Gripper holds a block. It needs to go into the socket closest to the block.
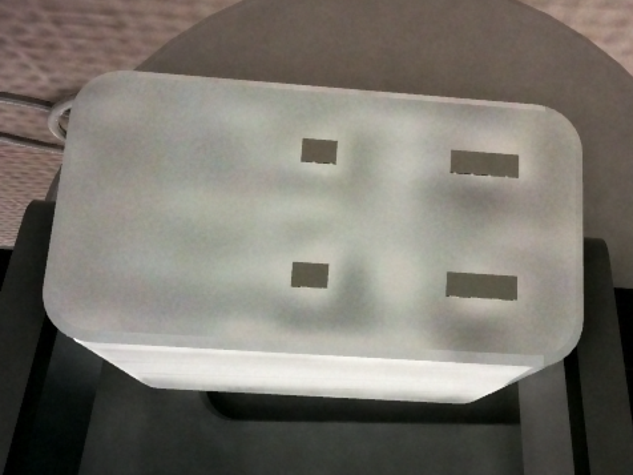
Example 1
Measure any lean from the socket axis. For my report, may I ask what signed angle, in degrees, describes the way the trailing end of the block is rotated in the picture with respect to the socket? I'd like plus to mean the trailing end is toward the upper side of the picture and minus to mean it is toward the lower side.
+4.5°
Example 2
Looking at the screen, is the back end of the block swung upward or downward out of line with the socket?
upward
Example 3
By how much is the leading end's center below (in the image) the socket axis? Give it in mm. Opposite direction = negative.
-0.9
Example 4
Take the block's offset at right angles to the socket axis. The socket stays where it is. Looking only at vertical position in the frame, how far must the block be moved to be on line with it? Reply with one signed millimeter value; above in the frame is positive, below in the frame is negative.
-0.9 mm
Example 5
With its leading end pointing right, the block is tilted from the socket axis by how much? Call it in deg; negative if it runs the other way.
-0.7
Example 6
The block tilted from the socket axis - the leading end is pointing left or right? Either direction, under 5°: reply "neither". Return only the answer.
neither
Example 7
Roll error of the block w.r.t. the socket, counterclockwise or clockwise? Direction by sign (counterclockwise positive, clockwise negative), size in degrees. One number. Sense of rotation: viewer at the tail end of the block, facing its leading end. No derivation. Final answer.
-1.8
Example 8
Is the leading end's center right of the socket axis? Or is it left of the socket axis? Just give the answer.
Left
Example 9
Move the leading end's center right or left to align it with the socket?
Right
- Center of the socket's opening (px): (394, 311)
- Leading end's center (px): (318, 301)
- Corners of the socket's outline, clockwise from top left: (208, 196), (578, 211), (581, 426), (194, 420)
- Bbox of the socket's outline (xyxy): [194, 196, 581, 426]
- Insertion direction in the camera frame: [-0.11, 0.21, 0.97]
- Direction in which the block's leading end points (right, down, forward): [-0.12, 0.28, 0.95]
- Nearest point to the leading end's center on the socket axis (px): (397, 307)
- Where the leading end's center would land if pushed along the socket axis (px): (318, 304)
